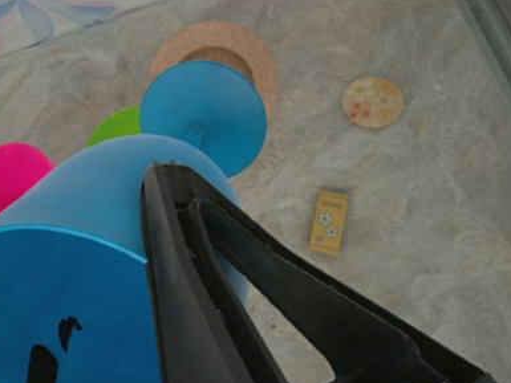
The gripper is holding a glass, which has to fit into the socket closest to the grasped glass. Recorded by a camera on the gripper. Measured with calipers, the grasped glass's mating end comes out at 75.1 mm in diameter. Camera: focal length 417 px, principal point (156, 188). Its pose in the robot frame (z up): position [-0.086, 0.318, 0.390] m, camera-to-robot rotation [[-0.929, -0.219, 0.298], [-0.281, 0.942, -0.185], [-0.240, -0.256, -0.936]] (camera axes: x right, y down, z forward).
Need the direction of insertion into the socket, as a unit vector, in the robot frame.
[0.24, -0.55, -0.80]
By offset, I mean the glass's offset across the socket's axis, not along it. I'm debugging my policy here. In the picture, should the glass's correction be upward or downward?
Downward
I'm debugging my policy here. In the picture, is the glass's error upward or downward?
Upward
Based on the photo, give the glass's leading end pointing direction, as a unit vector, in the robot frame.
[0.09, -0.69, -0.72]
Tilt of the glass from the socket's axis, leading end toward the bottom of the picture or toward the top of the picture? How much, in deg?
8.0° up
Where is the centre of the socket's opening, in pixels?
(211, 91)
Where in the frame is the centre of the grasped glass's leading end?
(200, 125)
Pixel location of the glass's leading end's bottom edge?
(200, 181)
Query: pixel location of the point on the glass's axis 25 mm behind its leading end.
(191, 141)
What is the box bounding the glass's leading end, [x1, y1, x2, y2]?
[140, 60, 266, 181]
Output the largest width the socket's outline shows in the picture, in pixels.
88
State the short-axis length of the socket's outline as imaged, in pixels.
85
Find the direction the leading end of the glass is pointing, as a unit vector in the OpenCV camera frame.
[0.28, -0.48, 0.83]
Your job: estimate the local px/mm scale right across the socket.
1.1
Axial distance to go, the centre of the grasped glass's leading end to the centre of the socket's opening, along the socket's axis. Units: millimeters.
Unclear from nearly end-on: probably 133 to 173 mm. A side view would help.
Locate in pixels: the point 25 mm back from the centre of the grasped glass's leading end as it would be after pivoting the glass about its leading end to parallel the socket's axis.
(199, 135)
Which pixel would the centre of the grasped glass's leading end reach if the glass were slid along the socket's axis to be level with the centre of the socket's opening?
(204, 87)
